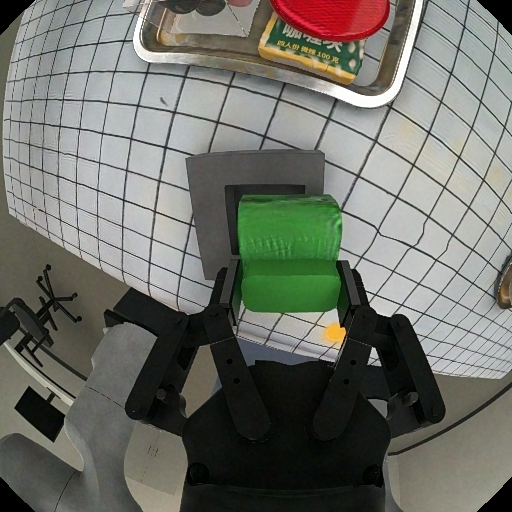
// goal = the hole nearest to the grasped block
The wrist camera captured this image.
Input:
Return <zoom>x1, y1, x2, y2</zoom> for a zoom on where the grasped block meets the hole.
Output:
<zoom>170, 160, 370, 360</zoom>
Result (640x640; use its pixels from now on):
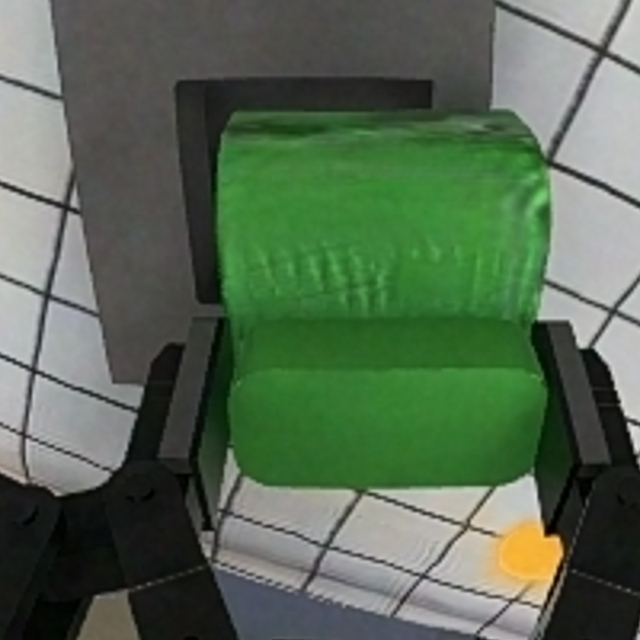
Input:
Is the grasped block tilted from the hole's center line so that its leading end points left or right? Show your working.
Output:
Leading end at (373, 237)
50 mm back along its center line: (382, 349)
If it were straight, that would be at (362, 354)
The difference has a component of 18.4 px right
At about 5.55 px/mm, that's 18.4 / 5.55 = 3.3 mm
Its back end leans asin(3.3 / 50) = 4° that way, so its leading end points left
Answer: left
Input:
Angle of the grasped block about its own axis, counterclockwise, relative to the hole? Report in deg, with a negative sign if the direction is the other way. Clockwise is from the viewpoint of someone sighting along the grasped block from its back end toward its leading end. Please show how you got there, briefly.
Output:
Across its leading end, its midline runs from (239, 238) to (505, 237)
Matched to the hole, that would run from (239, 237) to (505, 237)
So it's rolled about 0°
Answer: 0
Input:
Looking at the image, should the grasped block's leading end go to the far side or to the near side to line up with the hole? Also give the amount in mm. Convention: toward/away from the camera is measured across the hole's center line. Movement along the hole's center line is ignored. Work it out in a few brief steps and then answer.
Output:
Leading end at (373, 237), hole at (306, 200)
Gap along the axis ≈ 23.3 mm
Pushed straight in, it lands at (376, 200)
Its miss has a component of 14.2 px to the near side
Scale that way ≈ 3.45 px/mm
Offset = 14.2 / 3.45 = 4.1 mm
Answer: far side, 4.1 mm
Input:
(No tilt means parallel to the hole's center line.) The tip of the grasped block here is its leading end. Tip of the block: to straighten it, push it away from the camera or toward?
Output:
Toward
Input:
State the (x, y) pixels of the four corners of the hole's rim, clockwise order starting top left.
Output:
(171, 80), (439, 79), (428, 313), (195, 304)
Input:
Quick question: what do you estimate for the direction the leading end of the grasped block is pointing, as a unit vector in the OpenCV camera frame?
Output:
[0.08, -0.49, 0.87]
